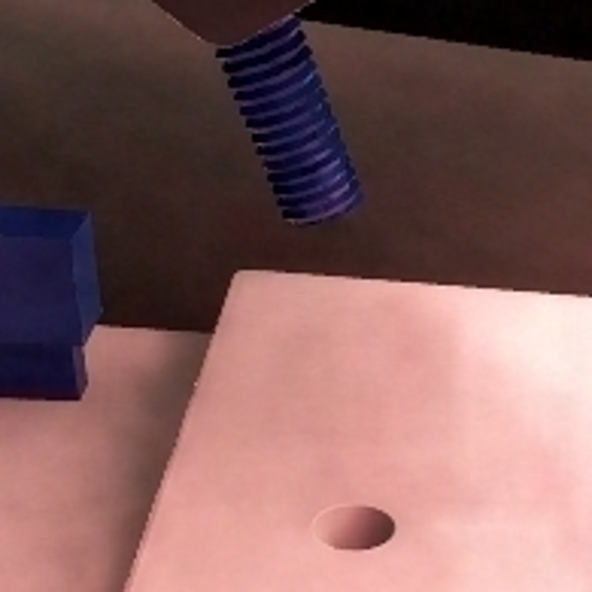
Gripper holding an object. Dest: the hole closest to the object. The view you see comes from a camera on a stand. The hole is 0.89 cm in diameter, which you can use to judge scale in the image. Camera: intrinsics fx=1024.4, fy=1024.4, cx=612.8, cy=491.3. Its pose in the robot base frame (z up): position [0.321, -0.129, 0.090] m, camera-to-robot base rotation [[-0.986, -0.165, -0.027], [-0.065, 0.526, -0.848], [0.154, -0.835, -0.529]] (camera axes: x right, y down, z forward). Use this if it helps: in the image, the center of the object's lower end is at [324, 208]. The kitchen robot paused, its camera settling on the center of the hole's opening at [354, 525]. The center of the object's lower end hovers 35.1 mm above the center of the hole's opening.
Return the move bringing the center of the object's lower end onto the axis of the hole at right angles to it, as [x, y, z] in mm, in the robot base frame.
[-4.9, 4.3, 0.0]
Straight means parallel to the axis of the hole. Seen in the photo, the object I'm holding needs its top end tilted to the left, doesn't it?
No
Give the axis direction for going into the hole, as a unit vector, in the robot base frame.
[0.00, 0.00, -1.00]
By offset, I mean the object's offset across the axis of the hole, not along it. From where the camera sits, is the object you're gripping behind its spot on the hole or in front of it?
Behind
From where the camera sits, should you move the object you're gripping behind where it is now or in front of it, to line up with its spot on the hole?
In front
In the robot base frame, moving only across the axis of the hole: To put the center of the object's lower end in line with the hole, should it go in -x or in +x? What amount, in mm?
-x, 4.9 mm
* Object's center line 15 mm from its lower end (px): [260, 55]
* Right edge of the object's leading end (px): [365, 196]
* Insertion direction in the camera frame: [-0.15, 0.83, 0.53]
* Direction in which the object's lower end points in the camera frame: [0.21, 0.75, 0.62]
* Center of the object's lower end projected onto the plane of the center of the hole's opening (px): [323, 499]
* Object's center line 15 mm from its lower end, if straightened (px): [325, 49]
